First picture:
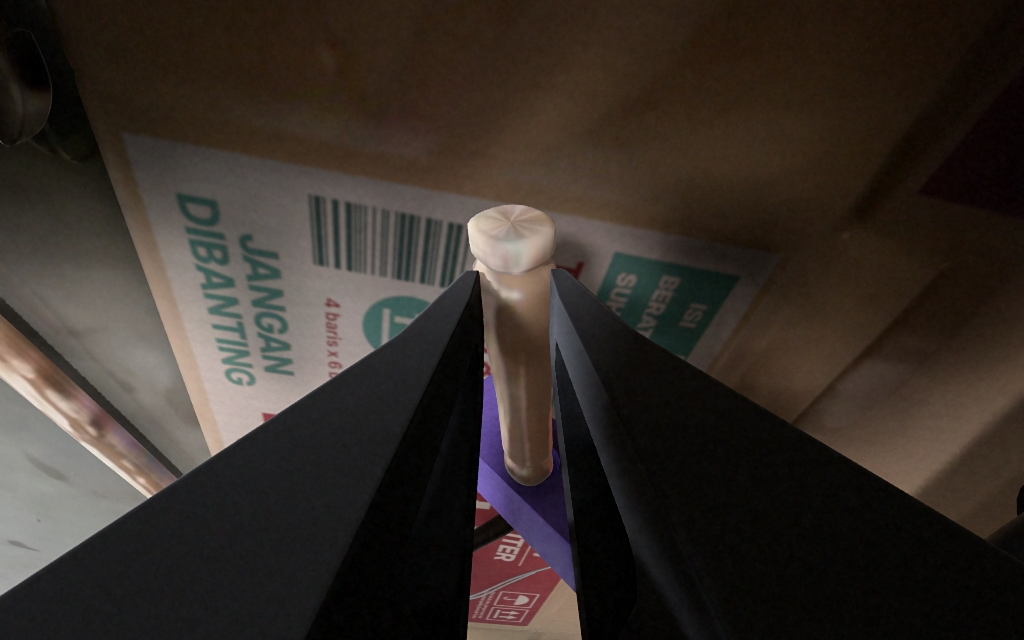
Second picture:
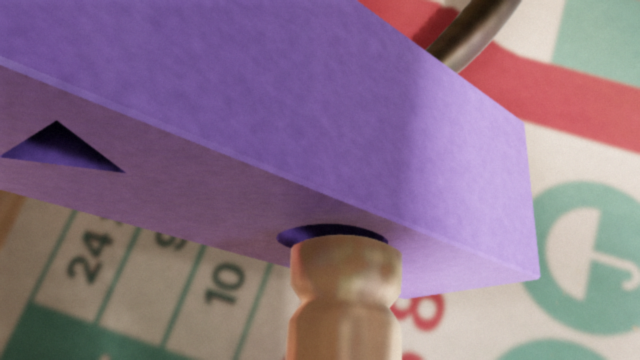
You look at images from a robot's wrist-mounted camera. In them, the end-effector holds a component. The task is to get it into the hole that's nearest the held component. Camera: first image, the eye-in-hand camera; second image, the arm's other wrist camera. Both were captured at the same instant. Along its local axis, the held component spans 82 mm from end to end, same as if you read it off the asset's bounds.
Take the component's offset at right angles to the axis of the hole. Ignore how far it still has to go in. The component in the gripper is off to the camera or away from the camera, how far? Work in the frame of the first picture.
To the camera, 2.6 mm.

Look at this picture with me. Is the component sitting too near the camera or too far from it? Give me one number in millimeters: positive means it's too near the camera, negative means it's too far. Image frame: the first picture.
+2.6 mm

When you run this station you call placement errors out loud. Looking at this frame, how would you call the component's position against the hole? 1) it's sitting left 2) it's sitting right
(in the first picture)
1

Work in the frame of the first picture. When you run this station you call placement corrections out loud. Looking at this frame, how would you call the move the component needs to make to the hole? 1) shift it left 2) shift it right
2

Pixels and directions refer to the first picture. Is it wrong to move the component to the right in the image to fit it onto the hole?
No
